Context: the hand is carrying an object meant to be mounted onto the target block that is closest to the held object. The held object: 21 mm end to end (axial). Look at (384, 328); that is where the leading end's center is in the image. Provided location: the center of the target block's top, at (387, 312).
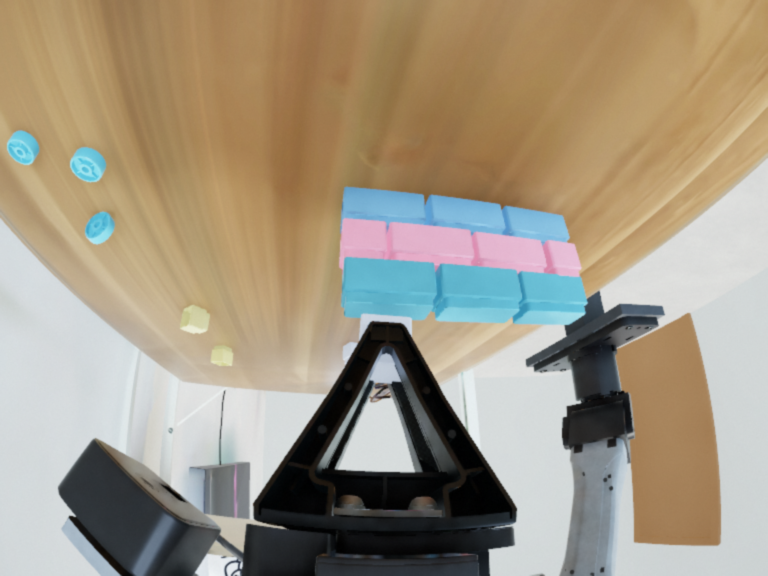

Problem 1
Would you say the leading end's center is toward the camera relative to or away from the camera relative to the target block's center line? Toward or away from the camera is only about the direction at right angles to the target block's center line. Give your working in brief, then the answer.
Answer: Leading end at (384, 328), target block at (387, 312)
Gap along the axis ≈ 9.2 mm
Pushed straight on, it lands at (384, 308)
Its miss has a component of 3.7 px toward the camera
Scale that way ≈ 0.9 px/mm
Offset = 3.7 / 0.9 = 4.1 mm
=> toward

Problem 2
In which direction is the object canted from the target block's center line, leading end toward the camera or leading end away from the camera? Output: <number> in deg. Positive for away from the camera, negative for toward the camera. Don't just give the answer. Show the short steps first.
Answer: Leading end at (384, 328)
20 mm back along its center line: (382, 372)
If it were straight, that would be at (385, 376)
The difference has a component of 2.7 px toward the camera
At about 0.56 px/mm, that's 2.7 / 0.56 = 4.8 mm
Its back end leans asin(4.8 / 20) = 14° that way, so its leading end points away from the camera
=> 14

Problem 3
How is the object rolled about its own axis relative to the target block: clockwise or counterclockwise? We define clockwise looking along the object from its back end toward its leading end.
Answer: counterclockwise

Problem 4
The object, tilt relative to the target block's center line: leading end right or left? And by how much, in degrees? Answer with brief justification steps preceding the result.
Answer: Leading end at (384, 328)
20 mm back along its center line: (382, 372)
If it were straight, that would be at (385, 376)
The difference has a component of 2.3 px left
At about 2.57 px/mm, that's 2.3 / 2.57 = 0.9 mm
Its back end leans asin(0.9 / 20) = 3° that way, so its leading end points right
=> 3 degrees right

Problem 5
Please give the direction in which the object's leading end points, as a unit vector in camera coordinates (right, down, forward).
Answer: [0.03, -0.76, 0.64]
